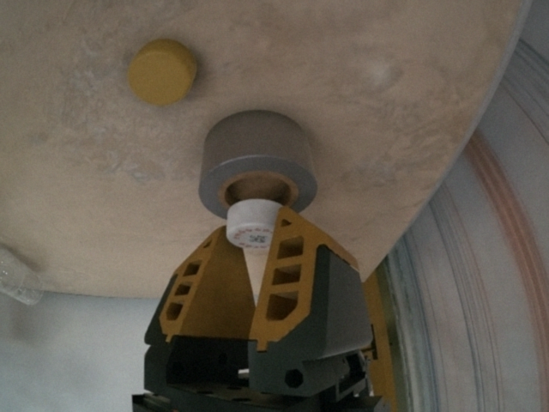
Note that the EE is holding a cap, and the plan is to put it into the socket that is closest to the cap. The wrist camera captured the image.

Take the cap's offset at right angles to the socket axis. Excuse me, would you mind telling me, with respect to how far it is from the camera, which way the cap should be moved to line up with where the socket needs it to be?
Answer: Nearer the camera
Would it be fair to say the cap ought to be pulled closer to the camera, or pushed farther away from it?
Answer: pulled
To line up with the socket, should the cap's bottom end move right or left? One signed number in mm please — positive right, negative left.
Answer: +0.4
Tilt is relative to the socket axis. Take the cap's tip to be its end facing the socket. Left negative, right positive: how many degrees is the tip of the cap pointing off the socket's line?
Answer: 4.2°
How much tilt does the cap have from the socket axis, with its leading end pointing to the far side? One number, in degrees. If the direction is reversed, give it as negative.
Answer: -0.4
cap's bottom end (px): (258, 215)
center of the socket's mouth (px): (258, 196)
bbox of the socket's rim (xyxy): [224, 175, 291, 213]
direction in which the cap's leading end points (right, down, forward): [0.00, -0.85, 0.52]
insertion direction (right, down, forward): [-0.07, -0.85, 0.52]
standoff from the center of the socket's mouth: 8.9 mm
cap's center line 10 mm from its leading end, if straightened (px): (259, 233)
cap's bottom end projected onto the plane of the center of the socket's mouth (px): (257, 200)
